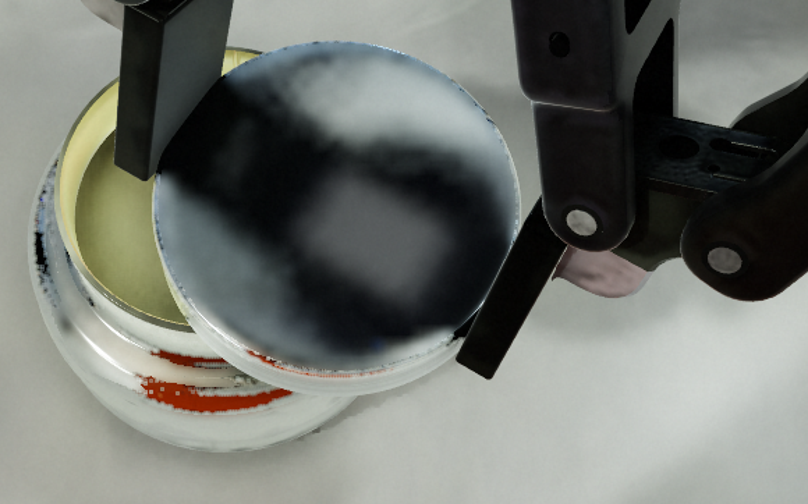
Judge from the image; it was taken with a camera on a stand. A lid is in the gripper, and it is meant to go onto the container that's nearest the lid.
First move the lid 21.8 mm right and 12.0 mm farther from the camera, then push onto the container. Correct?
Not yet. That move goes the wrong way. Move the lid 21.8 mm left and 12.0 mm farther from the camera. Then slide it straight on.

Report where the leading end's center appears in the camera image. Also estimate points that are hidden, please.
(337, 225)

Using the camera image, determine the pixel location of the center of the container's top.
(215, 181)

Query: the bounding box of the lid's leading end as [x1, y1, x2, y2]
[159, 73, 509, 397]

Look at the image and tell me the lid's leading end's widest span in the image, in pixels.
351 px

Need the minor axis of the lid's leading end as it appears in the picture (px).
322 px

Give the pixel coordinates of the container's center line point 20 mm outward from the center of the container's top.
(207, 132)

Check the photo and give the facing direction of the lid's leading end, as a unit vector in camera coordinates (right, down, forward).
[-0.10, 0.38, 0.92]

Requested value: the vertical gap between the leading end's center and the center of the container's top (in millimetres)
4.9 mm

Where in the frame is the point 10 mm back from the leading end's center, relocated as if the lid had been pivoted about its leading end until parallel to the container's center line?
(339, 204)

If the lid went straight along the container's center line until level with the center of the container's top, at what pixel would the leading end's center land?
(337, 235)
